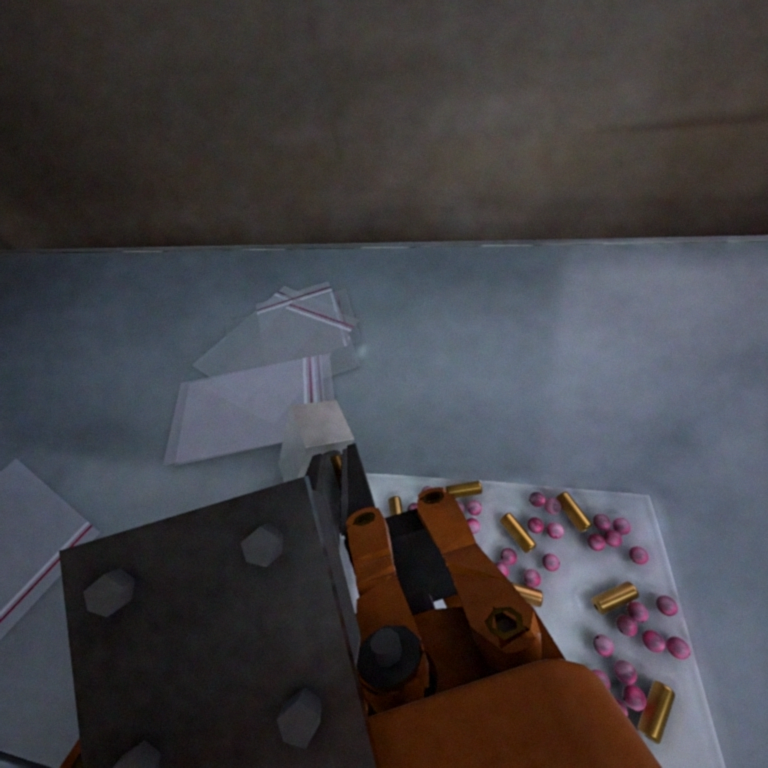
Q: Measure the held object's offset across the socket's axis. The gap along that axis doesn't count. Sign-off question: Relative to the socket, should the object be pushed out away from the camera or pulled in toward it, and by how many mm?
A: Out away from the camera, 8.0 mm
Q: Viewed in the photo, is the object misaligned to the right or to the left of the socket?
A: Right
